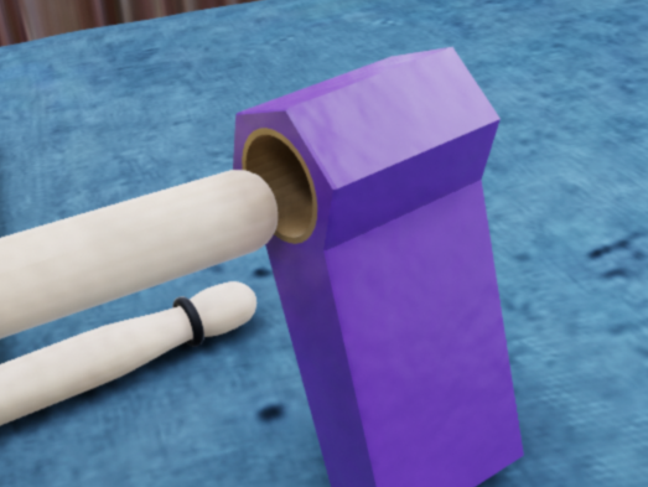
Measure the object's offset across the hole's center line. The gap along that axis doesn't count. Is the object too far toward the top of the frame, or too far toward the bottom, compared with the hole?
Too far toward the bottom
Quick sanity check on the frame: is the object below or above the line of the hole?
Below
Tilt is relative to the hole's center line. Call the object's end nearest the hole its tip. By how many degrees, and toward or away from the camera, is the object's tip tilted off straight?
3 degrees, away from the camera.
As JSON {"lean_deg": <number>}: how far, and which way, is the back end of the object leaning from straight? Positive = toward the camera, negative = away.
{"lean_deg": 3}
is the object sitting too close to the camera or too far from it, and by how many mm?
too far from the camera, 3.7 mm
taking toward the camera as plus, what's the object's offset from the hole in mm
-3.7 mm
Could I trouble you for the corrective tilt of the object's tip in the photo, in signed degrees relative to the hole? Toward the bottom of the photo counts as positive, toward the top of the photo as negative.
-5°
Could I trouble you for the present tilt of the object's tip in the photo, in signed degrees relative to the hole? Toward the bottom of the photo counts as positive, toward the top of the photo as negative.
+5°
